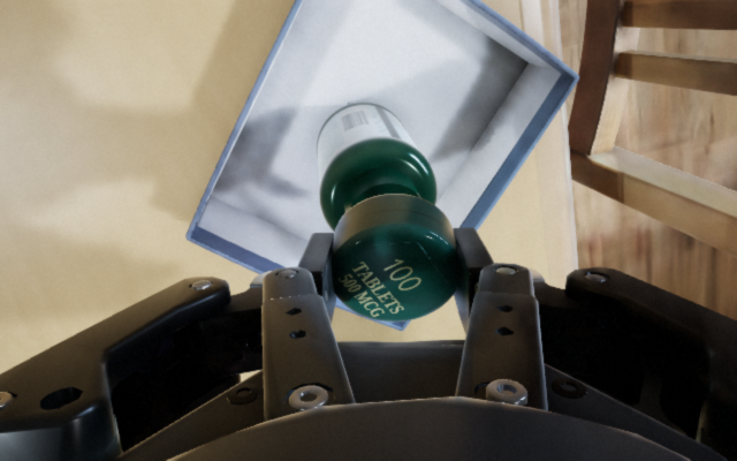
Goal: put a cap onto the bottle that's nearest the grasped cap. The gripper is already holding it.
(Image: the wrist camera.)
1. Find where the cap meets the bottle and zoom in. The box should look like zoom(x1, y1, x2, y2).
zoom(300, 80, 560, 340)
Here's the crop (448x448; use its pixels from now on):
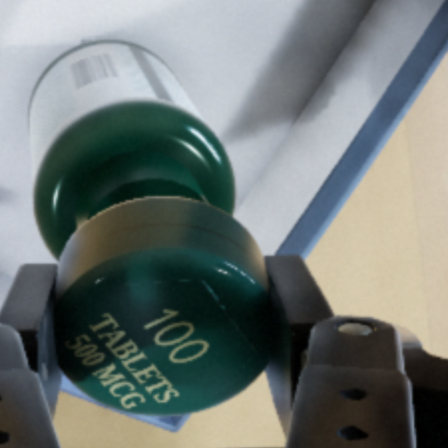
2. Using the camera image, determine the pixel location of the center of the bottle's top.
(150, 244)
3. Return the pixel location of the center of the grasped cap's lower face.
(160, 280)
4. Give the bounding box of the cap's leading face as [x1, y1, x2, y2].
[56, 194, 265, 354]
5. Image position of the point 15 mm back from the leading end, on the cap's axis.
(163, 334)
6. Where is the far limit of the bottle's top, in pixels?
(170, 302)
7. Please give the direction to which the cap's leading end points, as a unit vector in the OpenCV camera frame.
[0.01, -0.62, 0.78]
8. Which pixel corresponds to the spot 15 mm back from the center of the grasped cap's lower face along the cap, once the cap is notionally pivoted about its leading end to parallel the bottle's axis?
(173, 318)
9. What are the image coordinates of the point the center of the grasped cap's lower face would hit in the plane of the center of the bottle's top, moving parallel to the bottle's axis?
(140, 221)
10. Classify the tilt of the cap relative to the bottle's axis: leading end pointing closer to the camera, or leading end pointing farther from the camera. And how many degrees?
closer, 11 degrees
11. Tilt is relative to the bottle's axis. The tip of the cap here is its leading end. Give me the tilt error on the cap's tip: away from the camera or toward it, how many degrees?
Toward the camera, 11°
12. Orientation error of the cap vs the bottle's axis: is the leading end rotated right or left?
right
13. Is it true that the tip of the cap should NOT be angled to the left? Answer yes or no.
no
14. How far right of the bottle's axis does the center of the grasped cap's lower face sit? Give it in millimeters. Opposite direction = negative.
0
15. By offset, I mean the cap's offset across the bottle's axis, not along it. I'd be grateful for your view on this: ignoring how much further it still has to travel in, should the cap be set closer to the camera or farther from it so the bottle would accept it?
farther
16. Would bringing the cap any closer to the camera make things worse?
Yes
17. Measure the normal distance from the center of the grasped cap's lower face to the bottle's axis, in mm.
6 mm
